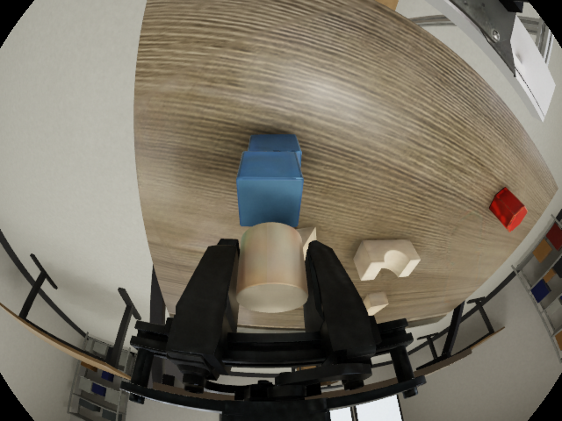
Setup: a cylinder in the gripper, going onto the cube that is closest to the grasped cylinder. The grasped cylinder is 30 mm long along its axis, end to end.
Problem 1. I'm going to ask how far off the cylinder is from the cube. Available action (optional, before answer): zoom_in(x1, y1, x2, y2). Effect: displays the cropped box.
zoom_in(170, 120, 380, 330)
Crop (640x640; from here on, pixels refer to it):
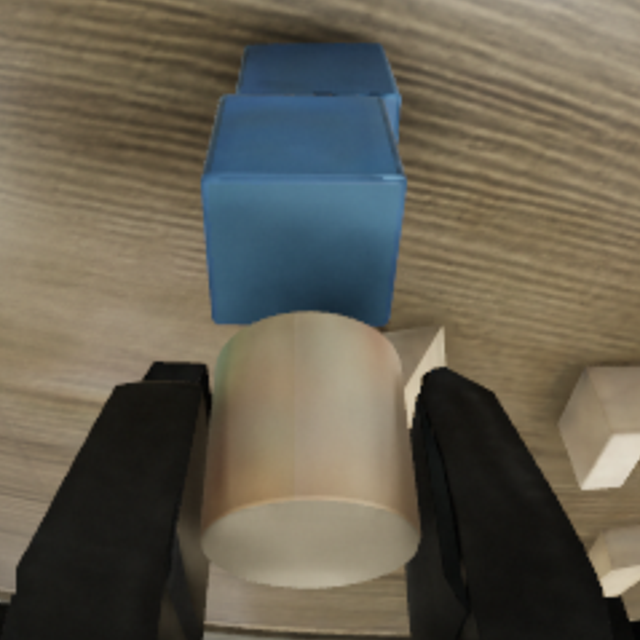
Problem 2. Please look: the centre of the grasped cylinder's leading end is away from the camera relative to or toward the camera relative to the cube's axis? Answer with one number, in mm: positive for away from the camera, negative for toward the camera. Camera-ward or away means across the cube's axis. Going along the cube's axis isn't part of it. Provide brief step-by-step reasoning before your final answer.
Leading end at (308, 373), cube at (302, 258)
Gap along the axis ≈ 9.0 mm
Pushed straight on, it lands at (307, 334)
Its miss has a component of 75.3 px away from the camera
Scale that way ≈ 4.86 px/mm
Offset = 75.3 / 4.86 = 15.5 mm
Answer: 15.5
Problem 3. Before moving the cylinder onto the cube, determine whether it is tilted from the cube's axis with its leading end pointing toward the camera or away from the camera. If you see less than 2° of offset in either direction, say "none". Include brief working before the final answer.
If it were straight, the cylinder would be seen about 47° from end-on
It's seen about 51° from end-on
Its back end leans 51 - 47 = 4° away from the camera, so its leading end points toward the camera
Answer: toward
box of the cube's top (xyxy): [198, 175, 410, 329]
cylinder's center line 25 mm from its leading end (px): (310, 518)
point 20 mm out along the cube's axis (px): (304, 353)
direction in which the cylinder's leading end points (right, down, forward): [-0.04, -0.69, 0.73]
